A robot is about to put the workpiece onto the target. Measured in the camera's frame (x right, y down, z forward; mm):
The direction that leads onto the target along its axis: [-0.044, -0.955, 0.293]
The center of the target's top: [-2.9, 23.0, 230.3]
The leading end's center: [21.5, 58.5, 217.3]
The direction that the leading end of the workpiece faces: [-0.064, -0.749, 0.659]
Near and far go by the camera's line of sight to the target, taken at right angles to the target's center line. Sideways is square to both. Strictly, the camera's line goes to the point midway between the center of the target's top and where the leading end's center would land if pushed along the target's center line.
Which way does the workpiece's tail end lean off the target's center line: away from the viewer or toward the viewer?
Toward
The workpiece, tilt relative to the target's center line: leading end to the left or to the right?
Left
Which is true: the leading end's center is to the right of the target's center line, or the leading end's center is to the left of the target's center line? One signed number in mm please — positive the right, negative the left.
23
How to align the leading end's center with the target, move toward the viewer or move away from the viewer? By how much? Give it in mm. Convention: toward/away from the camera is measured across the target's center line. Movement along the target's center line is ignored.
1 mm away
